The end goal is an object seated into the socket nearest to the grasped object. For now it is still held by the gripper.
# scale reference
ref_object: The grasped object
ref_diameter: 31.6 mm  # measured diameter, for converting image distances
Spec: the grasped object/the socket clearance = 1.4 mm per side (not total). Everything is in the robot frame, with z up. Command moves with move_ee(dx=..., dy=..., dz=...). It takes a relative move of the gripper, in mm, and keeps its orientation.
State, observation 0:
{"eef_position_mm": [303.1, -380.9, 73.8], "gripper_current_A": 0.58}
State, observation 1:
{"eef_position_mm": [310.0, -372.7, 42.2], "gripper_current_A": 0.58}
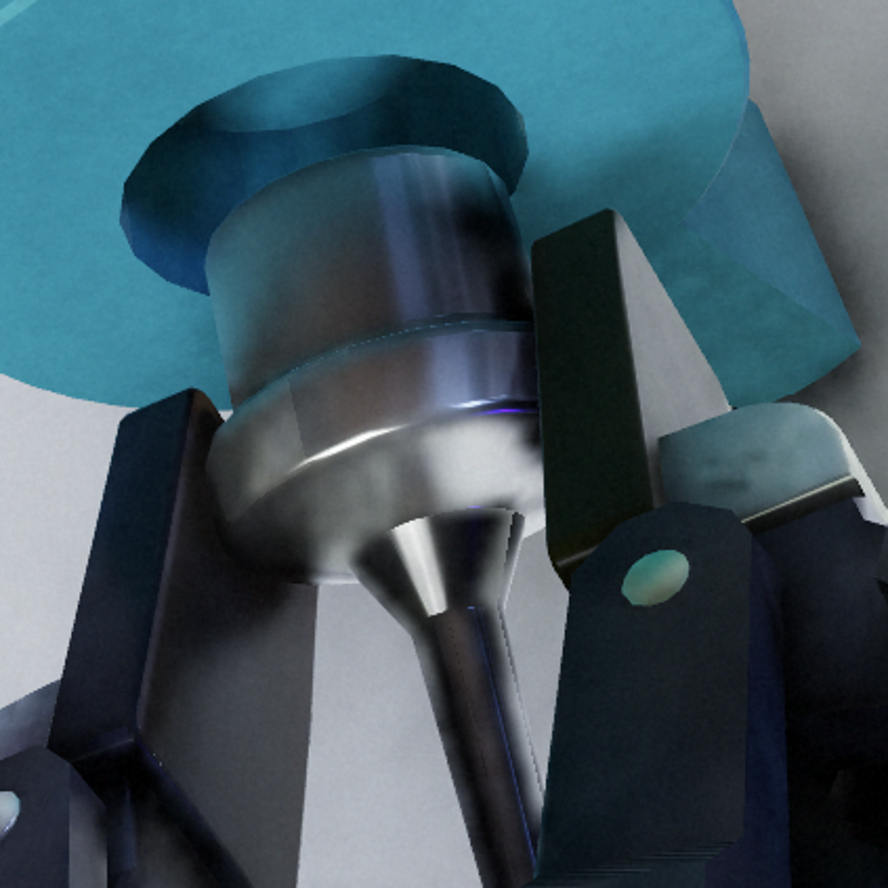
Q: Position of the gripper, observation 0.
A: [303.1, -380.9, 73.8]
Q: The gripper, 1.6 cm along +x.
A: move_ee(dx=16.0, dy=0.0, dz=0.0)
